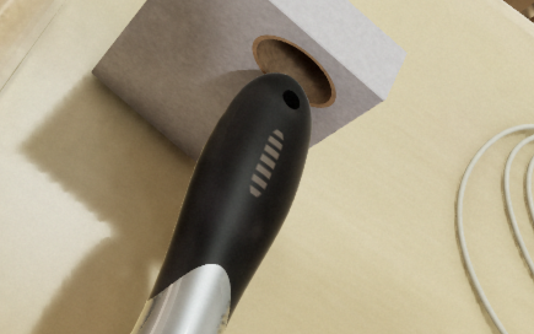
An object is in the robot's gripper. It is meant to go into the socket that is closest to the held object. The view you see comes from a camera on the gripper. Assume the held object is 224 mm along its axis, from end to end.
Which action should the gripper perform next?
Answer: Tilt the object's tail end 6 degrees left, pivoting on its leading end. Then push it straight in.
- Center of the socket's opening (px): [293, 72]
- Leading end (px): [289, 80]
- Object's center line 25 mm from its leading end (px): [266, 135]
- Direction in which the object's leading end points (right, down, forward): [0.39, -0.65, 0.65]
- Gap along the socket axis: 3.7 mm
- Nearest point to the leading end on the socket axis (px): [289, 79]
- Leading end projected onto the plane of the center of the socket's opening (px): [294, 73]
